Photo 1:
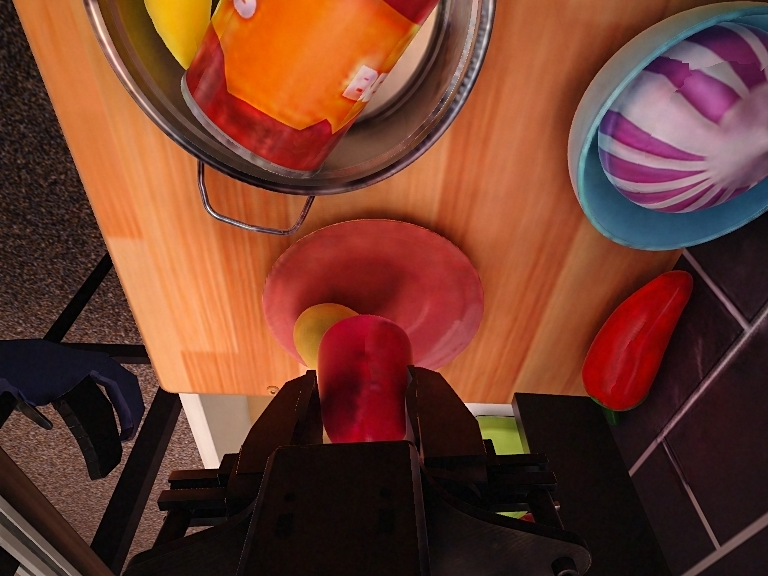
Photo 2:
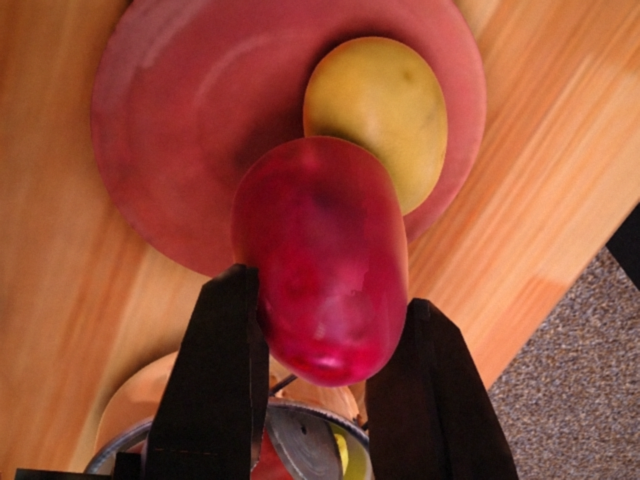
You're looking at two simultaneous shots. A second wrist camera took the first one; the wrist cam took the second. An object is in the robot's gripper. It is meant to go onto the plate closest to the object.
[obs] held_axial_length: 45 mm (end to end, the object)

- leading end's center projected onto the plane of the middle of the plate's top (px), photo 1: [368, 302]
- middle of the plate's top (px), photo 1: [373, 310]
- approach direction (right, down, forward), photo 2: [-0.14, -0.60, 0.79]
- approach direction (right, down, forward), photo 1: [-0.01, -0.65, 0.76]
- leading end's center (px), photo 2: [310, 213]
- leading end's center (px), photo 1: [367, 351]
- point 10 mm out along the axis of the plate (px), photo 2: [298, 153]
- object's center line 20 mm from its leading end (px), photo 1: [368, 392]
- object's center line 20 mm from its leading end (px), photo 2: [320, 272]
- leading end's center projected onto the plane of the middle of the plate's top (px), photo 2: [295, 150]
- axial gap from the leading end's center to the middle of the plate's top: 28.1 mm
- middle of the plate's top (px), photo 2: [293, 133]
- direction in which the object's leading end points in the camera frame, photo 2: [-0.11, -0.62, 0.78]
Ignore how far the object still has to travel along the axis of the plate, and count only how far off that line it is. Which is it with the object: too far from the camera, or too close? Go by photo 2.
Too far from the camera, 4.9 mm.
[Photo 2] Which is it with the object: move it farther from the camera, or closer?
Move it closer to the camera, 4.9 mm.
